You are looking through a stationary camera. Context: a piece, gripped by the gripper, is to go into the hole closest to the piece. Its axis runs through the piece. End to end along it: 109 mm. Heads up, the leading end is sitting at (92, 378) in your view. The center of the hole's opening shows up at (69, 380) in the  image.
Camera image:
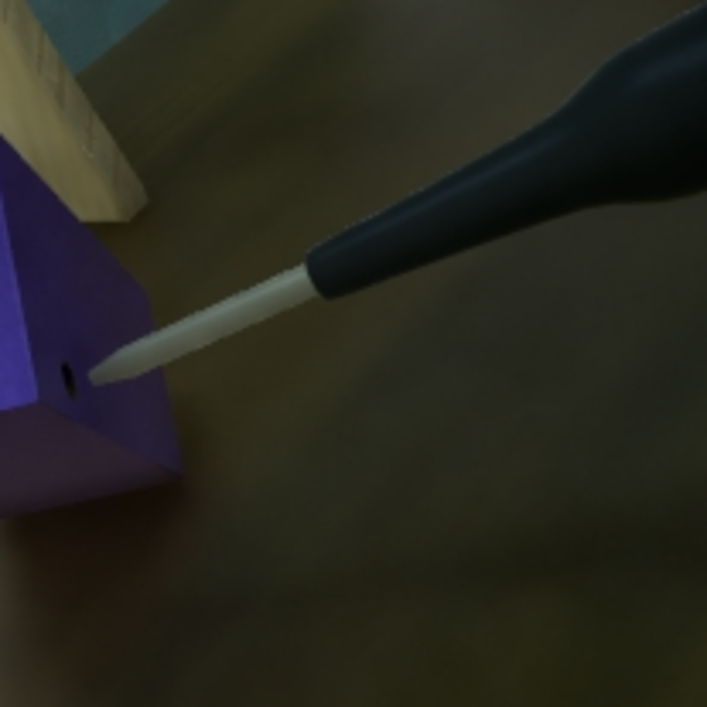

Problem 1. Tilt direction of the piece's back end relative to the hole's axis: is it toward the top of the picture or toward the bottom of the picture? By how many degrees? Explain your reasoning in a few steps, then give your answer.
Leading end at (92, 378)
50 mm back along its center line: (432, 224)
If it were straight, that would be at (451, 281)
The difference has a component of 59.8 px toward the top of the picture
At about 7.56 px/mm, that's 59.8 / 7.56 = 7.9 mm
Its back end leans asin(7.9 / 50) = 9° that way, so its leading end points toward the bottom of the picture
So: Up, 9°

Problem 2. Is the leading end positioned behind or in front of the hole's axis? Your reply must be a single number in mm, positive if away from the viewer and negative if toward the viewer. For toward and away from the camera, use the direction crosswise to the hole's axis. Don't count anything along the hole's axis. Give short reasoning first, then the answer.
Leading end at (92, 378), hole at (69, 380)
Gap along the axis ≈ 1.7 mm
Pushed straight in, it lands at (81, 381)
Its miss has a component of 11.5 px away from the viewer
Scale that way ≈ 1.62 px/mm
Offset = 11.5 / 1.62 = 7.1 mm
So: 7.1

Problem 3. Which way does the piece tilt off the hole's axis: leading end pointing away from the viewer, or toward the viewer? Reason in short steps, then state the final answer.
If it were straight, the piece would be seen about 77° from end-on
It's seen about 72° from end-on
Its back end leans 77 - 72 = 5° toward the viewer, so its leading end points away from the viewer
So: Away

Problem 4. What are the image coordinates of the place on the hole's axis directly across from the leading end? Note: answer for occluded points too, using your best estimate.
(80, 377)
